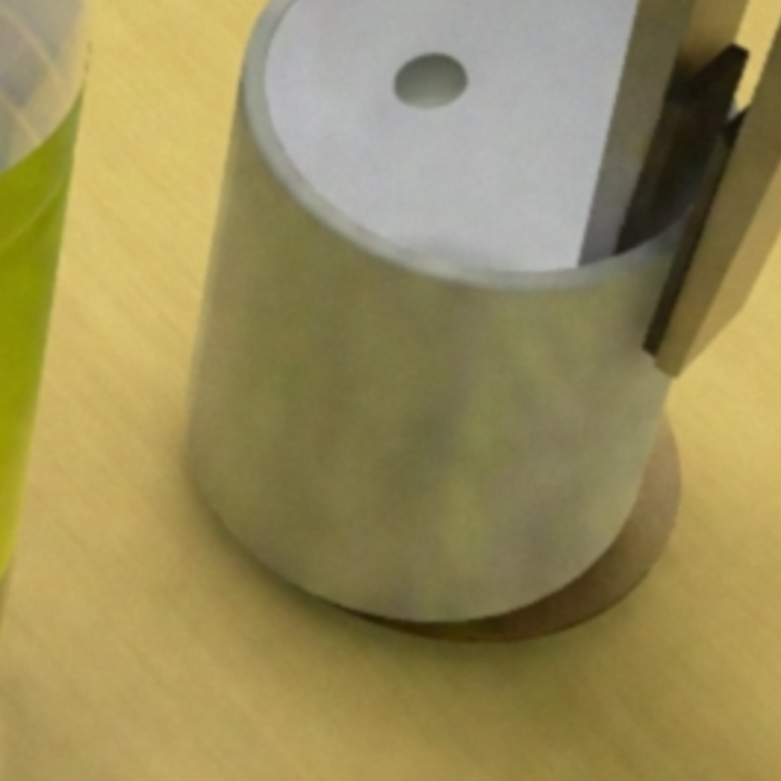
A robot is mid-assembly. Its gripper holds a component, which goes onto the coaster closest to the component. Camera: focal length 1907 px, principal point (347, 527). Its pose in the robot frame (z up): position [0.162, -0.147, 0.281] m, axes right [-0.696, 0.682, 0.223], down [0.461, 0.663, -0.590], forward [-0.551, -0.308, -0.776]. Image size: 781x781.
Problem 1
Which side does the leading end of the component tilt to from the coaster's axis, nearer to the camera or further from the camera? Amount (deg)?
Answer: 6.8° further

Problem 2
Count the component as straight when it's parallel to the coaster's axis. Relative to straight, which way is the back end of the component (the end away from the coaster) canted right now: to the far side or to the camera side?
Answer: Camera side

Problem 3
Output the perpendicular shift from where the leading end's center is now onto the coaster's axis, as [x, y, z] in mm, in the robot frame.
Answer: [-10.7, -0.5, 0.0]

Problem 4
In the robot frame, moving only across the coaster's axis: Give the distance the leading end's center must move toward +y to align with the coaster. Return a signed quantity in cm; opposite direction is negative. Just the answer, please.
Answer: 0.0

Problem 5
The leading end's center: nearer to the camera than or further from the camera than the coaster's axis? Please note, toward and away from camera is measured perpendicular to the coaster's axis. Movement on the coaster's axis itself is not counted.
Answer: nearer

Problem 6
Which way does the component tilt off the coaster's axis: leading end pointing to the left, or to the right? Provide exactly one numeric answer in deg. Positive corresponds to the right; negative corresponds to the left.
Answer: 4.8

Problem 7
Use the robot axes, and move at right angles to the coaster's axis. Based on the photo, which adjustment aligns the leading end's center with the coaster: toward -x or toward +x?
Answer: -x

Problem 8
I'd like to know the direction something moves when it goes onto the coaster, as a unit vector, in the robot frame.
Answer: [0.00, 0.00, -1.00]
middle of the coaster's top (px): (440, 422)
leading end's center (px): (415, 425)
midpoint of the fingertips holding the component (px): (656, 307)
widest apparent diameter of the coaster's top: 506 px
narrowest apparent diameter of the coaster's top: 373 px
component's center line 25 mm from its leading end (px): (433, 345)
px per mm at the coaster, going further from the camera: 3.7
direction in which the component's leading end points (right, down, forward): [-0.11, 0.53, 0.84]
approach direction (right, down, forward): [-0.22, 0.59, 0.78]
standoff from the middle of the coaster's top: 0.7 cm
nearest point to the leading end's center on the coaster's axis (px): (450, 400)
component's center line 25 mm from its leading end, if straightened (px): (449, 338)
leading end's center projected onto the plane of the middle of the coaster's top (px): (406, 447)
